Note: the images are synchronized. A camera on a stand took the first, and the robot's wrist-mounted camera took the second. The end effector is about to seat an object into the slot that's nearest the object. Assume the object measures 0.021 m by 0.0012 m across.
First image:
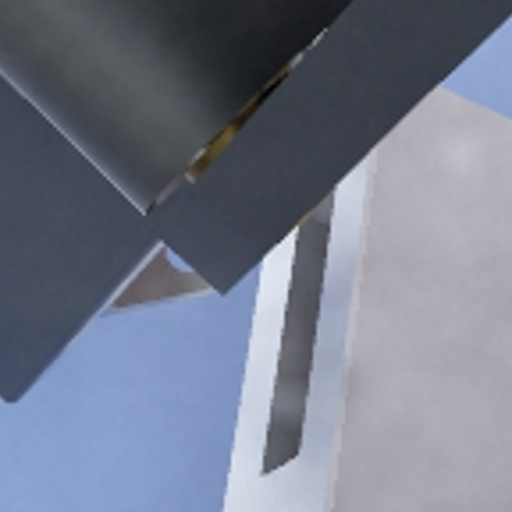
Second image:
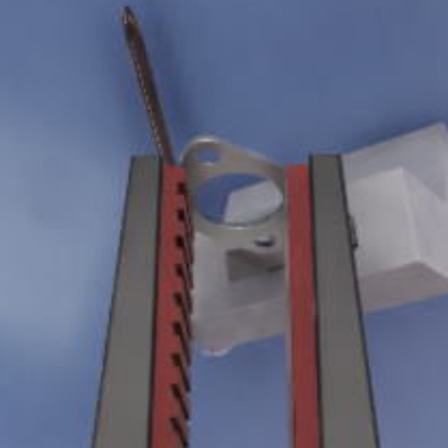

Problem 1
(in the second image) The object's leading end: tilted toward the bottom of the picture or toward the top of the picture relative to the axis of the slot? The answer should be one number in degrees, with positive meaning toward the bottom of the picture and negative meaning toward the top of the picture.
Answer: 19

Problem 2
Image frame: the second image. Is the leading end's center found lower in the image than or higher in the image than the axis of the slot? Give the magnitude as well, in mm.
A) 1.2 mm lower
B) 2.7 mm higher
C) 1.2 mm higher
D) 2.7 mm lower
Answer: A

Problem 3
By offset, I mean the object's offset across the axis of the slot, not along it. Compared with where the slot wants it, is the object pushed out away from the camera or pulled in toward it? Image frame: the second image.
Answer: Pulled in

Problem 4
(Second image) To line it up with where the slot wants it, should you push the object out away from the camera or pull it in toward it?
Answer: Push out
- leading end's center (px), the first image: (229, 272)
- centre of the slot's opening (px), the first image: (299, 325)
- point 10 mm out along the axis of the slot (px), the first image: (194, 281)
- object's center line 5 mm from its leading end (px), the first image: (170, 250)
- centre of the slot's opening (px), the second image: (289, 249)
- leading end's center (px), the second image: (273, 250)
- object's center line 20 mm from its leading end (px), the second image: (225, 180)
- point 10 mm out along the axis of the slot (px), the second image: (261, 237)
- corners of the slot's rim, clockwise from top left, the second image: (224, 252), (353, 213), (359, 247), (228, 283)
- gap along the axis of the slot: 8.1 mm
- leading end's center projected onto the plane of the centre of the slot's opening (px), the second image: (294, 259)
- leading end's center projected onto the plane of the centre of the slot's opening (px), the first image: (314, 308)

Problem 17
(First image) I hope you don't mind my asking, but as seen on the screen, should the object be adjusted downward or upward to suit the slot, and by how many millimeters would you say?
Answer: Downward, 1.8 mm

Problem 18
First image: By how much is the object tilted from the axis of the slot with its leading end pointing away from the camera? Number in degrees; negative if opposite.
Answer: -20
